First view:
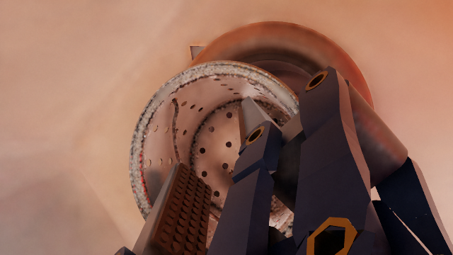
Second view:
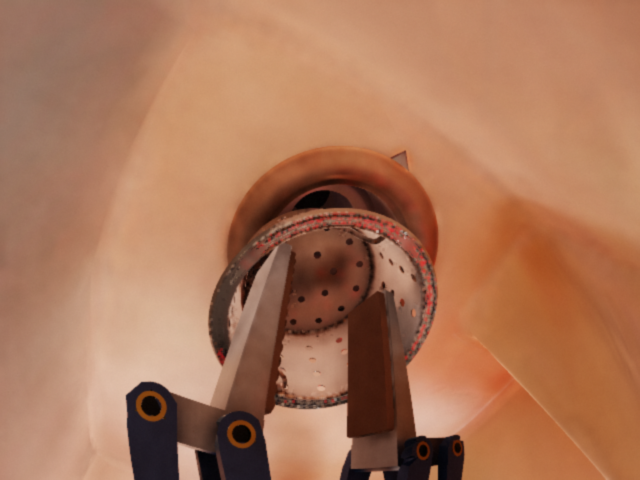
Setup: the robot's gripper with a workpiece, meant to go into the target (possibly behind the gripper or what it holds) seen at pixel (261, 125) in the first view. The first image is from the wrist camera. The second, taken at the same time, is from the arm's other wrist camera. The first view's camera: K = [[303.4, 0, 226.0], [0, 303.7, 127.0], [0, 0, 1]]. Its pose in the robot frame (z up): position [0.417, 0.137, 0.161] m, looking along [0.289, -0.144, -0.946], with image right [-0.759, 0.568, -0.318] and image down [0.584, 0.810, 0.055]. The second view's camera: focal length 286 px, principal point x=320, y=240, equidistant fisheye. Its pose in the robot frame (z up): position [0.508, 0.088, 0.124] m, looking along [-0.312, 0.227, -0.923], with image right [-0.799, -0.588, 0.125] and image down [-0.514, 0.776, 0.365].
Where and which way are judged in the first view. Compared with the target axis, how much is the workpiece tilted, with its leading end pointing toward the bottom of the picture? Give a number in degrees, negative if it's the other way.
6.8
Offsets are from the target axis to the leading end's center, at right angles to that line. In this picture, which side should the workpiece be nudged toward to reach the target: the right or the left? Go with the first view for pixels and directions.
It should be nudged toward the right.
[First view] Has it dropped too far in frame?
Yes
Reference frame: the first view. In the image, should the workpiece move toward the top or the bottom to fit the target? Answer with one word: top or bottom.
top
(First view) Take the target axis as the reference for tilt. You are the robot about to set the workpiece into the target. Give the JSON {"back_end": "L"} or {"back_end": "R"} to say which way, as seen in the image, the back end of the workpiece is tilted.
{"back_end": "L"}
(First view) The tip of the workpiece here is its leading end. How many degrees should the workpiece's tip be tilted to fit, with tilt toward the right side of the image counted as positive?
-1.8°
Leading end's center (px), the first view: x=245, y=158
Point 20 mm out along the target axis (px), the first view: x=253, y=127
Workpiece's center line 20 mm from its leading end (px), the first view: x=232, y=160
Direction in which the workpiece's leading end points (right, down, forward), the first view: [0.35, 0.06, 0.94]
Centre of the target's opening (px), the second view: x=340, y=261
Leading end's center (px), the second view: x=308, y=277
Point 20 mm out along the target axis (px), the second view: x=348, y=280
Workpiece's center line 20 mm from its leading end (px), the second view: x=318, y=298
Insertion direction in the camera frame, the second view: [-0.13, -0.36, 0.92]
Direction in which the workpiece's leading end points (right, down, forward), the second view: [-0.23, -0.30, 0.93]
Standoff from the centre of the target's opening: 15.2 mm
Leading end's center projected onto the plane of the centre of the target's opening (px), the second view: x=306, y=262
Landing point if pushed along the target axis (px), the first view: x=252, y=154
